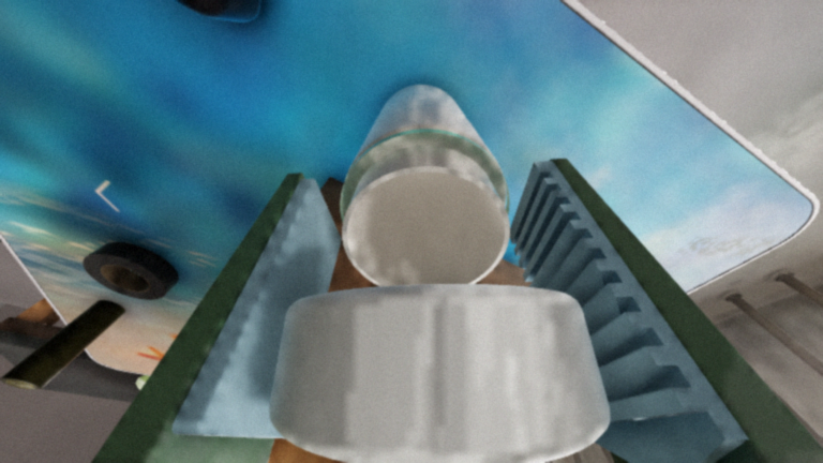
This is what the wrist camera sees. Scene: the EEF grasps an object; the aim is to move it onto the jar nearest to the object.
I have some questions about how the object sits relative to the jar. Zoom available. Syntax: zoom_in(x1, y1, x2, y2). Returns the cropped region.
zoom_in(220, 53, 630, 463)
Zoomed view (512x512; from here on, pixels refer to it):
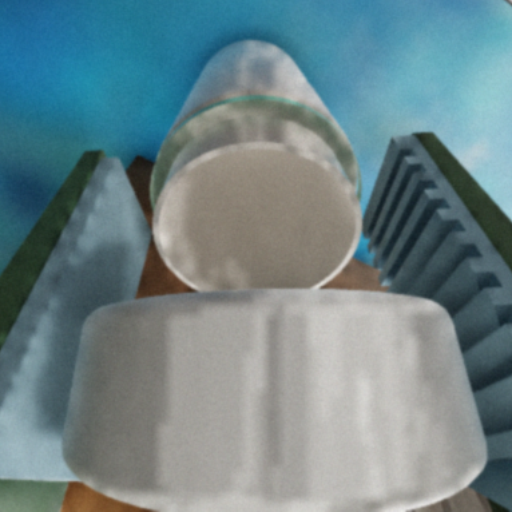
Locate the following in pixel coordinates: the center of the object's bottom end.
(260,316)
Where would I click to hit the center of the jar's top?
(256,240)
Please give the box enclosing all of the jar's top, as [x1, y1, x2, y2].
[151, 141, 362, 304]
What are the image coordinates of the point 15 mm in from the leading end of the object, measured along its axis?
(264,427)
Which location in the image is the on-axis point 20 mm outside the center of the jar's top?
(259,324)
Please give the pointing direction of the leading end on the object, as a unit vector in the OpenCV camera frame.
[-0.01, -0.92, 0.39]
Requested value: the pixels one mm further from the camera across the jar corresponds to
3.6
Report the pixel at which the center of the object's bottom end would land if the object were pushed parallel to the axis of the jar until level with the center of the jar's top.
(256,241)
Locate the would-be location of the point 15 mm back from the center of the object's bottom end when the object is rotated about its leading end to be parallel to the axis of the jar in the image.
(265,423)
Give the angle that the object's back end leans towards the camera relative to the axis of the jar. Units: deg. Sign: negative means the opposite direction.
-29.2
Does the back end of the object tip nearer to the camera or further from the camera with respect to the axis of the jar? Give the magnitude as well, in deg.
Further, 29.2°
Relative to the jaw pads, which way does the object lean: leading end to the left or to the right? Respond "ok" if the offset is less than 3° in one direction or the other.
ok
